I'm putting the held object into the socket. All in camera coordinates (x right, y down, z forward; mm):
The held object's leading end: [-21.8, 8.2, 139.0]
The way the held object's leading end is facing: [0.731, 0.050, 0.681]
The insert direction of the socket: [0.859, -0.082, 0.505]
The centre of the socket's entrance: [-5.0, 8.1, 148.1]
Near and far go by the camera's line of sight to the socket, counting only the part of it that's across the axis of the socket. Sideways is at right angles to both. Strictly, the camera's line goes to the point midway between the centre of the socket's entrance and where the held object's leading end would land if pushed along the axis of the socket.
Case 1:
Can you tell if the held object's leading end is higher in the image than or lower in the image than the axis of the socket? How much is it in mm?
higher, 2 mm
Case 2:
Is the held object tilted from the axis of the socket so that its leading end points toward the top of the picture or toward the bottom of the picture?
down
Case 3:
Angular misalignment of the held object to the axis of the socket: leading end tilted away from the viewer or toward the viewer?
away
